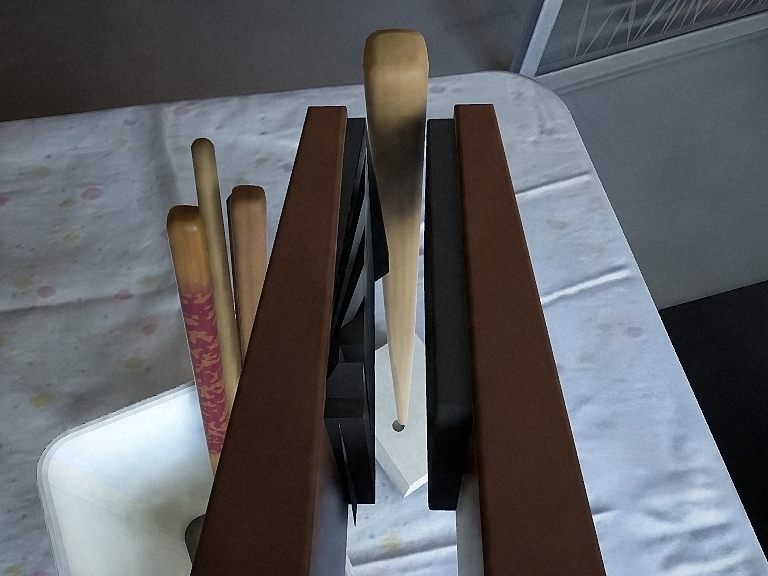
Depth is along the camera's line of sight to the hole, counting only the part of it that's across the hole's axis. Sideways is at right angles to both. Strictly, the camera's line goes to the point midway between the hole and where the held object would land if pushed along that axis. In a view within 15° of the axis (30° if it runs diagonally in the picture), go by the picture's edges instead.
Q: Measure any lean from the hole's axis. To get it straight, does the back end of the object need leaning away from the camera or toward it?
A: Away from the camera

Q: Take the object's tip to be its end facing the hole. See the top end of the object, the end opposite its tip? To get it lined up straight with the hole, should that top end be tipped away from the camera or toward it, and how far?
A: Away from the camera, 8 degrees.

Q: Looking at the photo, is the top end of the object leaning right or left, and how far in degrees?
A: Left, 3°

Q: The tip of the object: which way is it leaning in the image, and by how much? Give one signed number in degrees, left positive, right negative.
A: -3°

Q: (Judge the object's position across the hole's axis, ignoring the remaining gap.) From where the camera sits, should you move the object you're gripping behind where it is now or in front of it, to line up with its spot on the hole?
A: Behind

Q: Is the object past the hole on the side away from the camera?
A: No

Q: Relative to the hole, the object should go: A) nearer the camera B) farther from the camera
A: B

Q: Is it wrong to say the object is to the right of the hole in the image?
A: No
